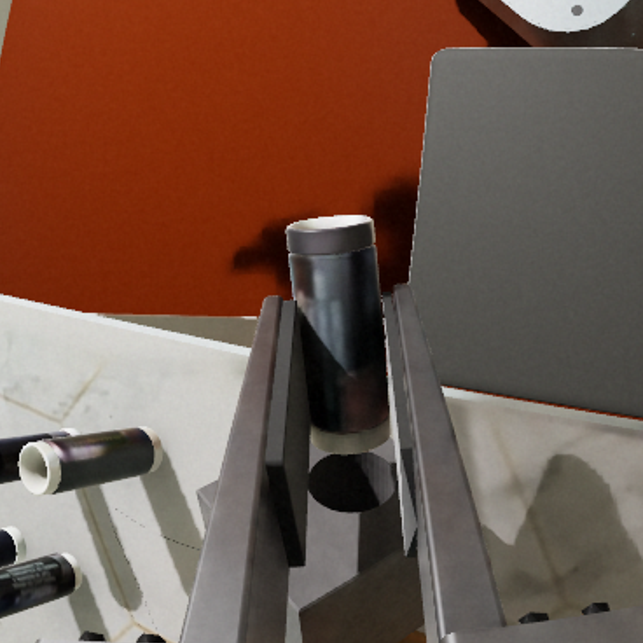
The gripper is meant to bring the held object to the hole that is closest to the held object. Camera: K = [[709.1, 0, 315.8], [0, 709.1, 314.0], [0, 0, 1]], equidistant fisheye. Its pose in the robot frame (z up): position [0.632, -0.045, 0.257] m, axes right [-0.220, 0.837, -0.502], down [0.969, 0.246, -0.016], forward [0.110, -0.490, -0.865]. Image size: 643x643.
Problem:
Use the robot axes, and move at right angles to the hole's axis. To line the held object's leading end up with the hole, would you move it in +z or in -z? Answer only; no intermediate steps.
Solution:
-z
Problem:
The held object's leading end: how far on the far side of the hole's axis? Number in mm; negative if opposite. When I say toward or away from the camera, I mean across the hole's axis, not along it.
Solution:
-3
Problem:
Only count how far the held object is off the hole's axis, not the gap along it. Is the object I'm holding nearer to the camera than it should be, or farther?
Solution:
It's nearer than it should be.
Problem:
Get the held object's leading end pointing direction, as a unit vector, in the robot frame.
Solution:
[0.93, 0.19, -0.30]
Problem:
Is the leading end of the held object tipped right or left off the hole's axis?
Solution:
Right
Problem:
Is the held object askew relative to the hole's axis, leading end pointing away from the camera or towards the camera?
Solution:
Towards
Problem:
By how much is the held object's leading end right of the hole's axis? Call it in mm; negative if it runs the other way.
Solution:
0
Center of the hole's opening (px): (352, 480)
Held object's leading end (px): (351, 437)
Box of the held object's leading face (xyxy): [311, 420, 391, 455]
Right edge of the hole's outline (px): (396, 478)
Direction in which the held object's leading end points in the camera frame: [0.11, 0.96, 0.27]
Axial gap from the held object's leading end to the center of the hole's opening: 17 mm
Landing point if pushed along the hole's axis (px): (352, 487)
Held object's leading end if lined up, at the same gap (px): (350, 429)
